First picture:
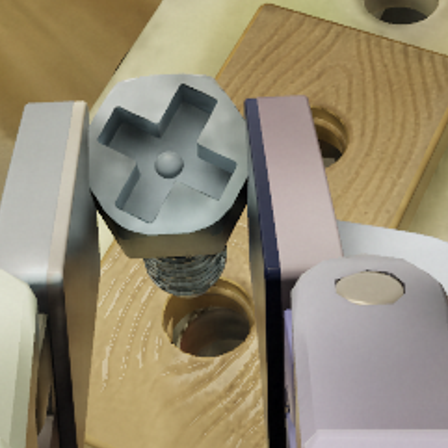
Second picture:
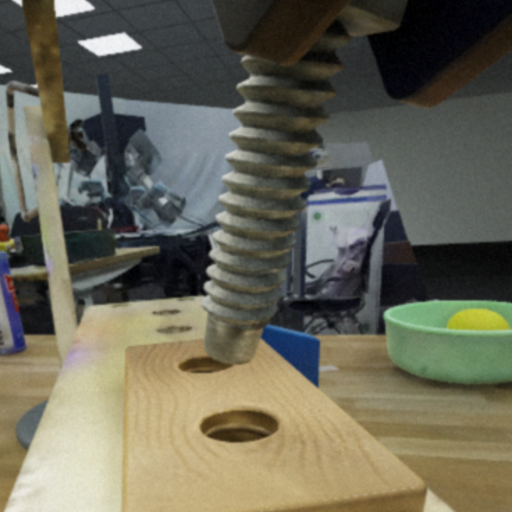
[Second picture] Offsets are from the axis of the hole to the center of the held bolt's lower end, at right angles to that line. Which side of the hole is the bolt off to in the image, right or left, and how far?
Left, 1.3 mm
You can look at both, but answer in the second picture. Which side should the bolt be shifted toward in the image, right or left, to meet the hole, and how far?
Right, 1.3 mm
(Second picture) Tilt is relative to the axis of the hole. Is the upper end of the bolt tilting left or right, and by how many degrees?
Right, 13 degrees
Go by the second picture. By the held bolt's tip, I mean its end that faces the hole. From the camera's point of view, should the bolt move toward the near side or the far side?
Toward the far side.
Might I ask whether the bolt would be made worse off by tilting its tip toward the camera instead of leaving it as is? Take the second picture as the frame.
No
